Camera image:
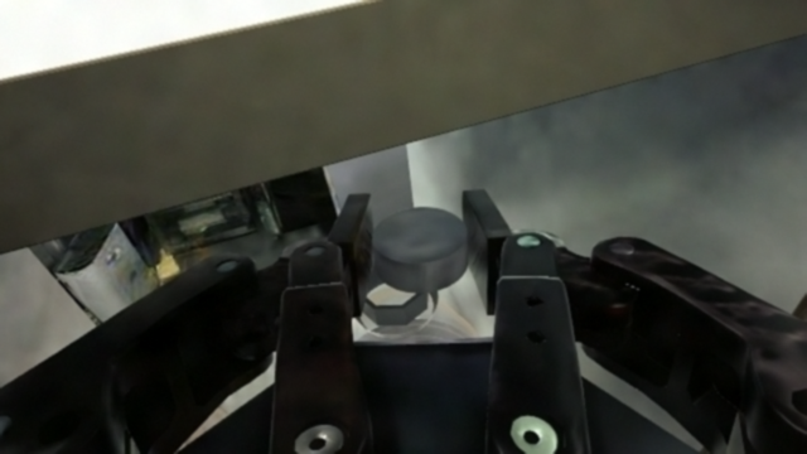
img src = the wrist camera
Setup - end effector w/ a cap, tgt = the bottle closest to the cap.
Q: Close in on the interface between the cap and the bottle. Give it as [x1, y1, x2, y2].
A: [300, 130, 560, 390]
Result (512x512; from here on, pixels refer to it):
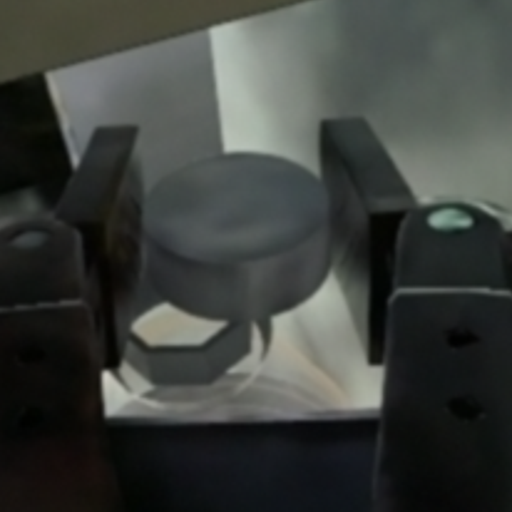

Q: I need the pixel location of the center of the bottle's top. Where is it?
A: [179, 298]

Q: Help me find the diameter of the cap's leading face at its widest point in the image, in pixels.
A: 183

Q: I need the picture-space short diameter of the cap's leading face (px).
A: 115

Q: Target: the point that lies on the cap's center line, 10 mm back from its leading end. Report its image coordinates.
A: [235, 207]

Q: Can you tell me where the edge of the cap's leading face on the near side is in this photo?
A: [252, 322]

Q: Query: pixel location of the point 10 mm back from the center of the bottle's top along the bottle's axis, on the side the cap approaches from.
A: [171, 252]

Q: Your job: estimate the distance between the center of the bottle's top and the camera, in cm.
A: 14.7 cm

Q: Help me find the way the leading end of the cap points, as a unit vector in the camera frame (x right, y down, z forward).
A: [0.09, 0.82, 0.57]

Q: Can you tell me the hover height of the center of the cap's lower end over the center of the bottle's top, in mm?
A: 3.5

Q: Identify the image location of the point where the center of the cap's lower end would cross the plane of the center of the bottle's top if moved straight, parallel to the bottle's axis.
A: [241, 276]

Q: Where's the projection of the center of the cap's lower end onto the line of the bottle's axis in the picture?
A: [176, 282]

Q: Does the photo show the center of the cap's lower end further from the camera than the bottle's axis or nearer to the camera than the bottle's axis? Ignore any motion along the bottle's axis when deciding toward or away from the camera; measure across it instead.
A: Further

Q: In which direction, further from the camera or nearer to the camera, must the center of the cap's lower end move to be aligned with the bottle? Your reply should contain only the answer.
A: Nearer

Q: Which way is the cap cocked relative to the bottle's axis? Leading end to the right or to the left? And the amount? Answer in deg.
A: 2 degrees left

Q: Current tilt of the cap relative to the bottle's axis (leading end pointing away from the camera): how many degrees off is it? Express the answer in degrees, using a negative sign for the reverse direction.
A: -6

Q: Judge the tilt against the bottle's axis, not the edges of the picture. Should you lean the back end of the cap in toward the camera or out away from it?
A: toward
